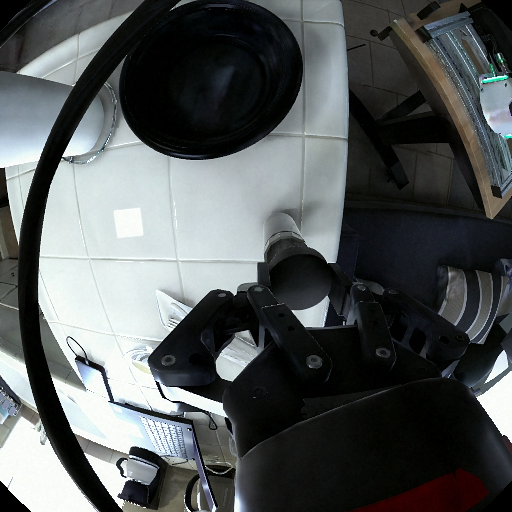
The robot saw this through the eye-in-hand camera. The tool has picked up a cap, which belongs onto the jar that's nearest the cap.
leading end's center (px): (297, 274)
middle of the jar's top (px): (287, 258)
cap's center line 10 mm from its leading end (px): (299, 282)
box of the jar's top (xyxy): [263, 235, 309, 278]
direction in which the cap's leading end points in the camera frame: [0.00, -0.46, 0.89]
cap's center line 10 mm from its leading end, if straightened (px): (299, 281)
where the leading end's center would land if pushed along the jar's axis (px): (291, 256)
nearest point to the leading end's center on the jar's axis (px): (292, 276)
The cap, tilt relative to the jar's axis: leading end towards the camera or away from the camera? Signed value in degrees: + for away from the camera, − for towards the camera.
-4.0
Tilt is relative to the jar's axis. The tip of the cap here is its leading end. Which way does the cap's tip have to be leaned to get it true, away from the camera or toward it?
Away
